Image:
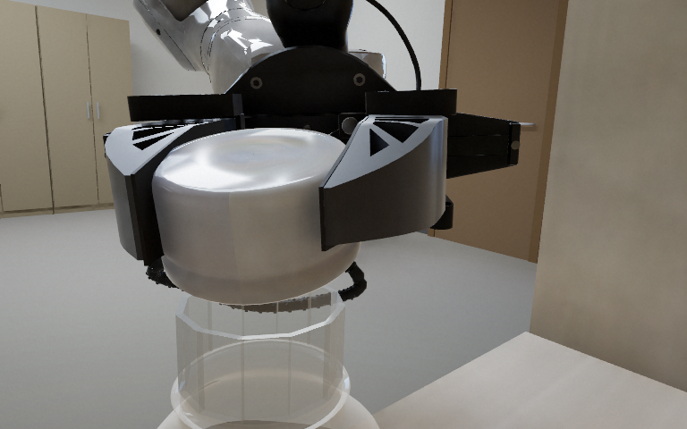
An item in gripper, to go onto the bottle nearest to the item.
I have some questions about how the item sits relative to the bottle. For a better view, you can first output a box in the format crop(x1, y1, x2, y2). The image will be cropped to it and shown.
crop(40, 99, 370, 429)
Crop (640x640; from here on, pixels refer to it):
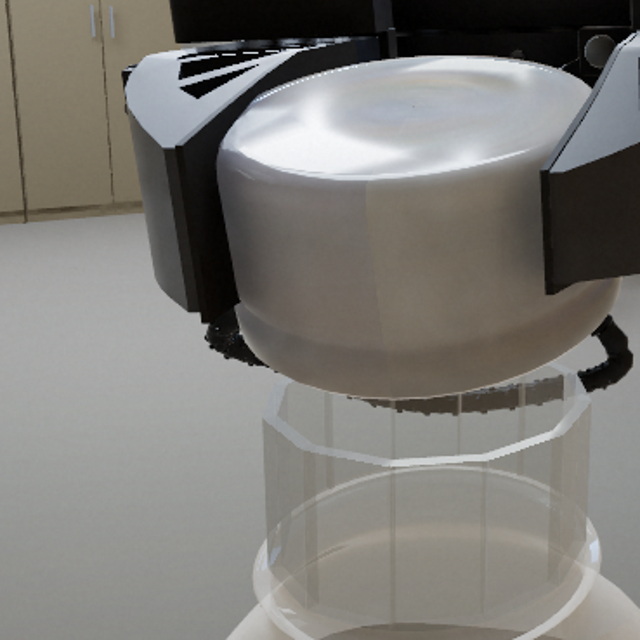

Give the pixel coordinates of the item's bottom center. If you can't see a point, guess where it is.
[436, 284]

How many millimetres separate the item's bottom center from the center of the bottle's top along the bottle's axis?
11.8 mm

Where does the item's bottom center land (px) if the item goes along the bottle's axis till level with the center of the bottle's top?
[436, 385]

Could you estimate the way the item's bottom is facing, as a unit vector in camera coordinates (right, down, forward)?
[0.03, 0.89, 0.46]

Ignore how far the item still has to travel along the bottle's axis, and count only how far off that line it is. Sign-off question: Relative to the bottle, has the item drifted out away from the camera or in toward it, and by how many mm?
Out away from the camera, 1.9 mm

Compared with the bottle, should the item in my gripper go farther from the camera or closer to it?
It should go closer to the camera.

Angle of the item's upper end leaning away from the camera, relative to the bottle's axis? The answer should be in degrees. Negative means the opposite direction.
-15

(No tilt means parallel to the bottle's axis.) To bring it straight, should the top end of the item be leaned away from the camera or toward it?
Lean it 15 degrees away from the camera.

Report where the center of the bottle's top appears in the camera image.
[432, 392]

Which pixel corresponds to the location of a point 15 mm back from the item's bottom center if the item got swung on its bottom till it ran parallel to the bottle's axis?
[436, 149]

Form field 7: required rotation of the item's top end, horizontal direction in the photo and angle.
Right, 6°
